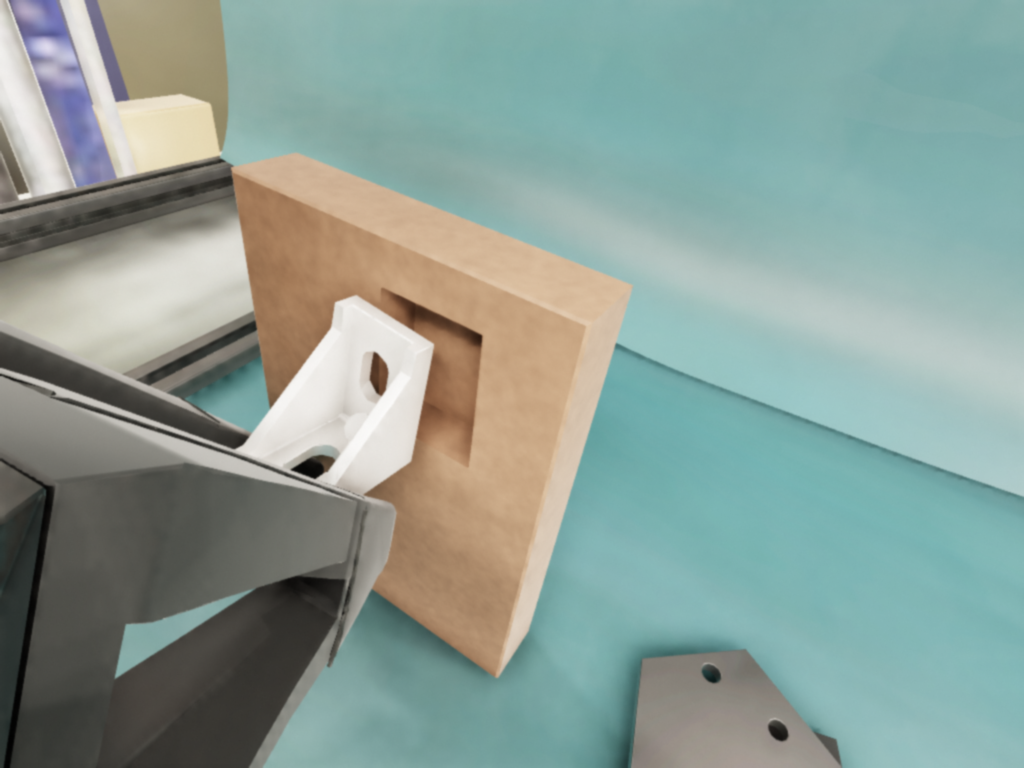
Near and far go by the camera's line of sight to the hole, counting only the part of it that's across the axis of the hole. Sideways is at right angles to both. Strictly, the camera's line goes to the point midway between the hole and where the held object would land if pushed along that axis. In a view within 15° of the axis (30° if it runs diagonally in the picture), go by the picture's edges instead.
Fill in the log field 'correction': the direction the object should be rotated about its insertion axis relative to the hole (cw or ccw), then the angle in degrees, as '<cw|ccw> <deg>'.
ccw 5
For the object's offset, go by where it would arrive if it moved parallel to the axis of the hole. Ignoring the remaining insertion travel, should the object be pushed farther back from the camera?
No.
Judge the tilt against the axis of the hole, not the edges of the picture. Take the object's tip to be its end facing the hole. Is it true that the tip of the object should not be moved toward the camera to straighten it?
No
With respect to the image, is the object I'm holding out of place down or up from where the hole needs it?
up
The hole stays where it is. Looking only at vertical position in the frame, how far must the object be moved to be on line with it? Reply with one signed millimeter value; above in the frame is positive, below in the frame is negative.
-4.6 mm
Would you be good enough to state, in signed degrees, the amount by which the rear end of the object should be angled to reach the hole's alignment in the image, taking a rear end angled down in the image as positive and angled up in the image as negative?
+5°
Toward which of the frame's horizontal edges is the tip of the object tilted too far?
Toward the bottom edge
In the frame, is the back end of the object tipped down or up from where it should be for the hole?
up
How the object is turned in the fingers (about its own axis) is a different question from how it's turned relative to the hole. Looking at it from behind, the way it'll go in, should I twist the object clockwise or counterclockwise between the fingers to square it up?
counterclockwise
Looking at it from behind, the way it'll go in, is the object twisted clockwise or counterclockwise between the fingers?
clockwise
